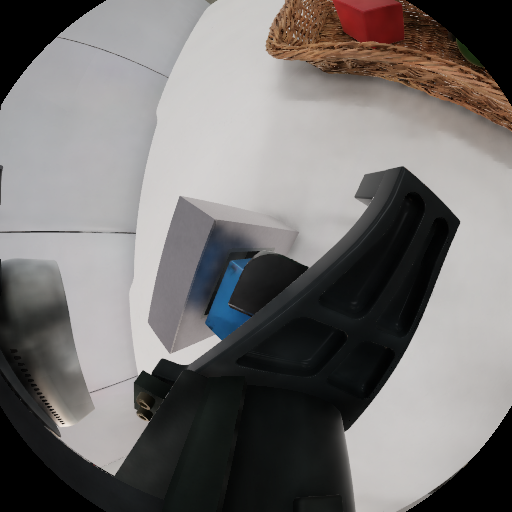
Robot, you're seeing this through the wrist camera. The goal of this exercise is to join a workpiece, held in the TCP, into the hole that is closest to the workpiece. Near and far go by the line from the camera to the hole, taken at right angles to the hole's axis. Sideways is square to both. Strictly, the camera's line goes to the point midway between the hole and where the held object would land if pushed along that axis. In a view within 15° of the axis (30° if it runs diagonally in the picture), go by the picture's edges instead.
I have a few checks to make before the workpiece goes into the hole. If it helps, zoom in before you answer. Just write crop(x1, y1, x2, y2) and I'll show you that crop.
crop(160, 200, 300, 340)
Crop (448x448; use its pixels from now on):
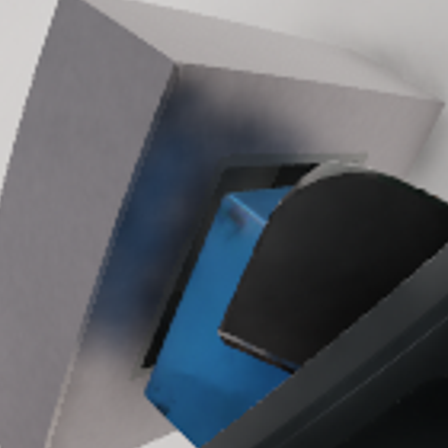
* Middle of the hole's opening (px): (256, 260)
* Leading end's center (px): (257, 281)
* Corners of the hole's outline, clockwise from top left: (224, 167), (360, 161), (278, 321), (140, 370)
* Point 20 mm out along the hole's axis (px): (321, 313)
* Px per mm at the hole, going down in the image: 4.4
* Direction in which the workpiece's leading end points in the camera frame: [-0.73, -0.51, 0.46]
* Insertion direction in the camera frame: [-0.73, -0.52, 0.45]
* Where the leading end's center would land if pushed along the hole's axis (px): (240, 267)
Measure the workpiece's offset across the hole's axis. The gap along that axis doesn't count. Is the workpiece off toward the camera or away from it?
toward
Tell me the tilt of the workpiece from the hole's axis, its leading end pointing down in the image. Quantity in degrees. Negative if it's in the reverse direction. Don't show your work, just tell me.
+1
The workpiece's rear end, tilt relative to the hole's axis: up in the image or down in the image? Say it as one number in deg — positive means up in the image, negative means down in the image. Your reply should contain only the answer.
+1
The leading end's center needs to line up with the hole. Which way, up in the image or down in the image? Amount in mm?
Up, 3.4 mm
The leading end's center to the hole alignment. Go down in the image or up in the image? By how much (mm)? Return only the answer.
Up, 3.4 mm
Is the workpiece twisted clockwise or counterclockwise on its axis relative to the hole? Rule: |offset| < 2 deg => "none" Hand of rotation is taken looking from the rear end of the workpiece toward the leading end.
none
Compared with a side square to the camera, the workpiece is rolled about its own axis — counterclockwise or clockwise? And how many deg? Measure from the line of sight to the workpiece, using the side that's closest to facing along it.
Counterclockwise, 32 deg
